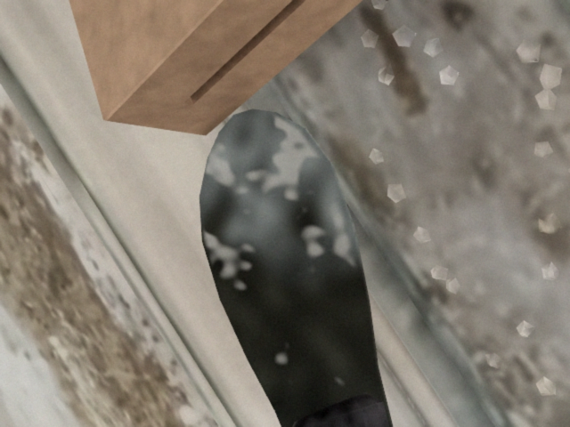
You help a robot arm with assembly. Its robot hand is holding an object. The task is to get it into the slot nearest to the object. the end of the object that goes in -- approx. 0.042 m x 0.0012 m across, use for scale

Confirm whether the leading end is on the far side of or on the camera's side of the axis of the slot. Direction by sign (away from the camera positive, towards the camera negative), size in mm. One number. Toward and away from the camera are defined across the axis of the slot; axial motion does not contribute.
+22

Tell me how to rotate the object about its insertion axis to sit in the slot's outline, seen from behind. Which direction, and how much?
Counterclockwise, 11 degrees

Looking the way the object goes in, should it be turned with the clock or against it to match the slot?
Against it

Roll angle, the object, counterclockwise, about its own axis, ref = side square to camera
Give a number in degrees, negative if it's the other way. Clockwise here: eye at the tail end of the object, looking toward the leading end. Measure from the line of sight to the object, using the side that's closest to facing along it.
+29

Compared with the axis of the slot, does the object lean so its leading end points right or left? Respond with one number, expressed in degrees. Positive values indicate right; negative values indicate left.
+2

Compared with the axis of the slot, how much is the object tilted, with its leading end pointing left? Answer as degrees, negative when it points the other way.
-2
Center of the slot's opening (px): (242, 53)
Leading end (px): (234, 114)
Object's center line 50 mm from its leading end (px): (289, 284)
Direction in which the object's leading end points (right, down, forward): [-0.29, -0.87, 0.40]
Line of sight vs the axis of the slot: 58 degrees
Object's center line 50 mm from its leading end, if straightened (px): (297, 286)
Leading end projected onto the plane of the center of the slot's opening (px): (231, 105)
